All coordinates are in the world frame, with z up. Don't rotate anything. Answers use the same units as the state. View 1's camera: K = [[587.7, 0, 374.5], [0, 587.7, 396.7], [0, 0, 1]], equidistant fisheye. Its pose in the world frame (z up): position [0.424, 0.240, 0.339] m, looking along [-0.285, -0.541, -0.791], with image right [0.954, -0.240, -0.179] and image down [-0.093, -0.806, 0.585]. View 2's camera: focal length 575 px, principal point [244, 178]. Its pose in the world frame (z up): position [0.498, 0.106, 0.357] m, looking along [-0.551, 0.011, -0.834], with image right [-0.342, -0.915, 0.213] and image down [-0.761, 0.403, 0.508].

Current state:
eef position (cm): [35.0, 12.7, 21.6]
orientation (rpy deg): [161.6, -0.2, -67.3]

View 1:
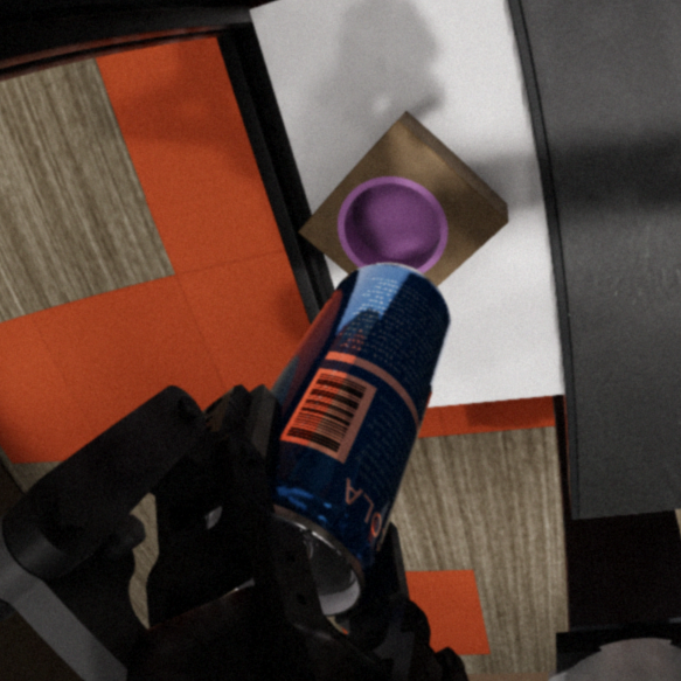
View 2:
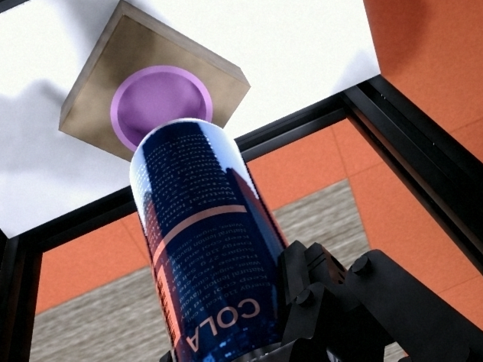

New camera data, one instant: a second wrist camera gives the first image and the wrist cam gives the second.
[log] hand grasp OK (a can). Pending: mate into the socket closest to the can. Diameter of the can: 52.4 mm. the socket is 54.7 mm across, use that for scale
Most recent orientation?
[161.6, -0.2, -67.3]

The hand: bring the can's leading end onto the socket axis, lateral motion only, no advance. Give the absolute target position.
[33.6, 13.5, 21.6]
